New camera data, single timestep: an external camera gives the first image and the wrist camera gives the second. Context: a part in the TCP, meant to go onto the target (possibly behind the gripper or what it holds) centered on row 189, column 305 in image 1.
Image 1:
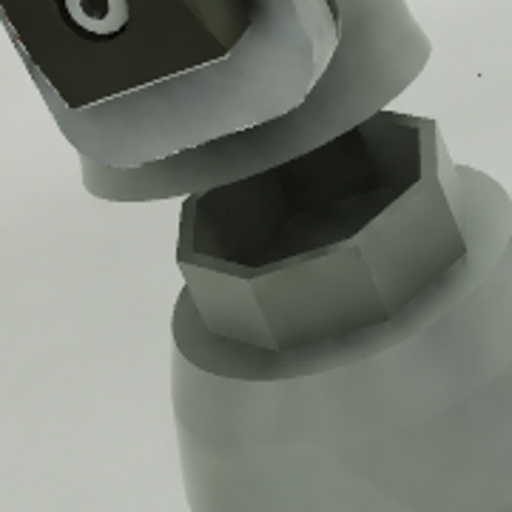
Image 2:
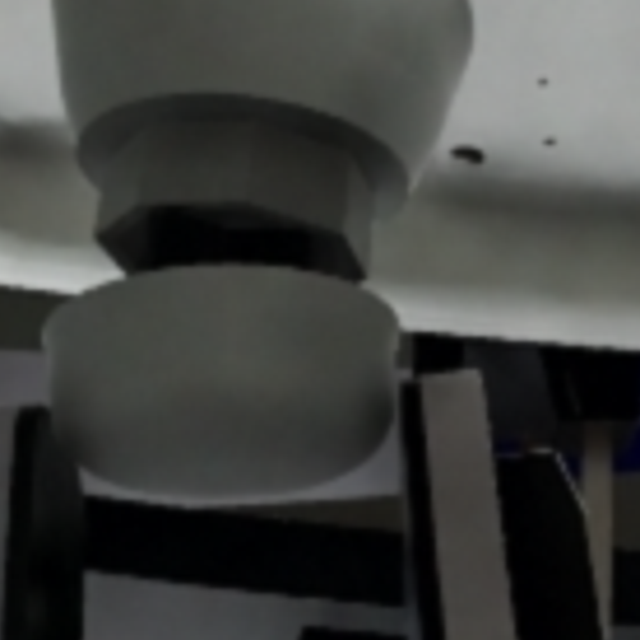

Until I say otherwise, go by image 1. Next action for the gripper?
Swing the part's back end 9 degrees toward the viewer, pivoting on its leading end. Move the part 1.3 mm to the right. Then slide it straight on.

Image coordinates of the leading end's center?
[253, 110]

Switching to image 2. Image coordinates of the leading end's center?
[221, 341]

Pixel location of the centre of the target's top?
[231, 258]

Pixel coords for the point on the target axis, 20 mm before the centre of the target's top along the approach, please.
[201, 483]

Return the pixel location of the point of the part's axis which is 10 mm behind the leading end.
[223, 455]

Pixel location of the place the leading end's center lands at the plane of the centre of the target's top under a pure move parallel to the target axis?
[232, 252]

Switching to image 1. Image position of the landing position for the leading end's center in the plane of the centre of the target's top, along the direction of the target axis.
[288, 191]
